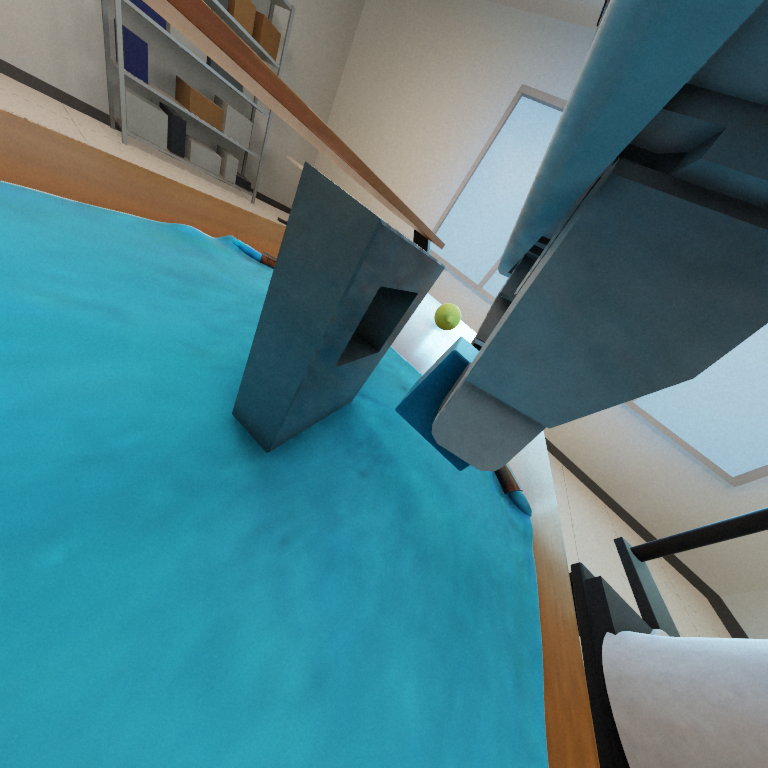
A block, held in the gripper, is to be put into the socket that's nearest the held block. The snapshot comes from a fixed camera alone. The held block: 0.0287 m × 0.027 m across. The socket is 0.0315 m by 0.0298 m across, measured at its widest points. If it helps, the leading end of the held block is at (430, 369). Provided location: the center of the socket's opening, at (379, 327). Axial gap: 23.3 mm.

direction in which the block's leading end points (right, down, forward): [-0.73, -0.68, 0.06]
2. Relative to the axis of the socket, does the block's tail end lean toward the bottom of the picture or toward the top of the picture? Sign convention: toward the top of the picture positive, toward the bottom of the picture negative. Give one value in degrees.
-1
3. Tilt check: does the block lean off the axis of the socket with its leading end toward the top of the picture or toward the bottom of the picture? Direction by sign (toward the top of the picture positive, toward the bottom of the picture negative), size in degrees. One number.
1
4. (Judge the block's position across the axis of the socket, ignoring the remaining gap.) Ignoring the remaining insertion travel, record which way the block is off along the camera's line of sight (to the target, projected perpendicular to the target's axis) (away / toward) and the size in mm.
Away, 2.3 mm
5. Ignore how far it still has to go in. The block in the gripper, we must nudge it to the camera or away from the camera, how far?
To the camera, 2.3 mm.
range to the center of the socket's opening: 8.3 cm
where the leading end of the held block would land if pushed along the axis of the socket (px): (381, 327)
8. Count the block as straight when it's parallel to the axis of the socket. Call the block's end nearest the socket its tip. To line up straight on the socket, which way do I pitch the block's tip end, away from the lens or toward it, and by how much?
Away from the lens, 6°
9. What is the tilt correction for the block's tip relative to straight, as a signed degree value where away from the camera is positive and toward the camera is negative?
+6°
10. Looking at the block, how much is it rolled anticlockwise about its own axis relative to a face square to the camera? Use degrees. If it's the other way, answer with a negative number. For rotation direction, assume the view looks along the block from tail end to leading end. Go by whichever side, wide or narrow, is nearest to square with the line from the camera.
19
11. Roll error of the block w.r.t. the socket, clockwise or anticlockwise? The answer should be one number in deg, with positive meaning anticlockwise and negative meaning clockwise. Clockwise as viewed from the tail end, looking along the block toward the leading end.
-2
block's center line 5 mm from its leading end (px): (440, 379)
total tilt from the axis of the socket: 6°
